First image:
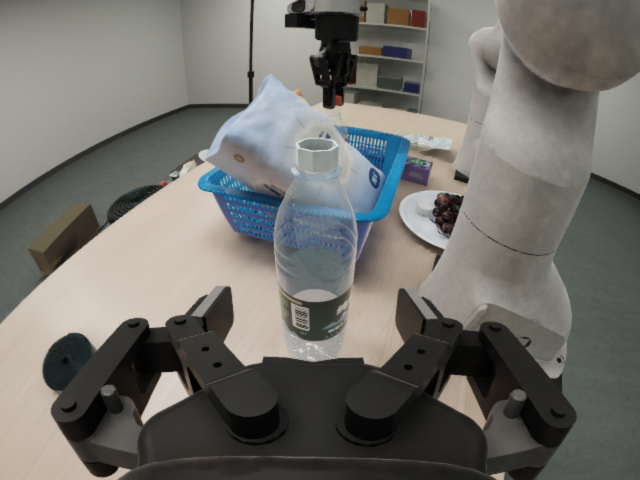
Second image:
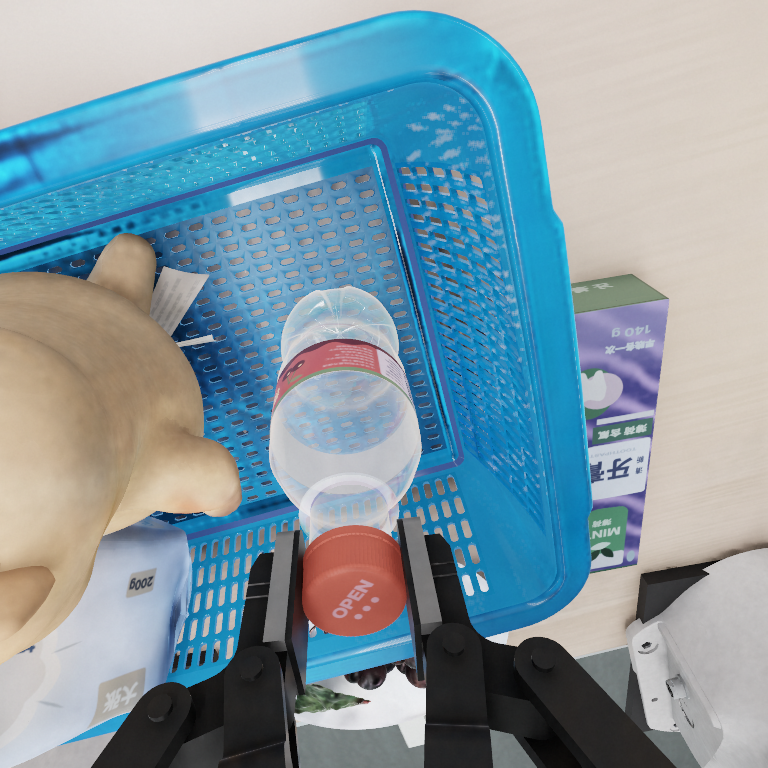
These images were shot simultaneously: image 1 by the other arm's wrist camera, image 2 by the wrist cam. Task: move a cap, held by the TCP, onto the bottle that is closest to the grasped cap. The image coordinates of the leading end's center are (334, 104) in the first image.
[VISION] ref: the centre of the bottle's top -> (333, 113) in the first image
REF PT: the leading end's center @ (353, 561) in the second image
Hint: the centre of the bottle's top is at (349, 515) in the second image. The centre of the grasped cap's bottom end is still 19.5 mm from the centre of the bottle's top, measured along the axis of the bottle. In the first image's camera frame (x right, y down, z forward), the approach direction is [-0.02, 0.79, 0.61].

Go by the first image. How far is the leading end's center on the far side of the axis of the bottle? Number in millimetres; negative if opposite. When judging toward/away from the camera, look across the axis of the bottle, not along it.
0.2

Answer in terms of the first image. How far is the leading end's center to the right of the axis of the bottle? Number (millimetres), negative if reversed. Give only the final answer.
0.4

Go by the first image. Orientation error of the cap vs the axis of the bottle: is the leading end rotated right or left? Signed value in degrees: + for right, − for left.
0
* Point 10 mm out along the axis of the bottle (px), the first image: (333, 108)
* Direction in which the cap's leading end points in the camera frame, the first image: [-0.02, 0.78, 0.62]
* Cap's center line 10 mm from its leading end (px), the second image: (354, 589)
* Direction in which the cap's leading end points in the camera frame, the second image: [-0.08, -0.49, 0.87]
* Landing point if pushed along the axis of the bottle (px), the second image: (350, 515)
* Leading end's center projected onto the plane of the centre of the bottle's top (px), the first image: (333, 113)
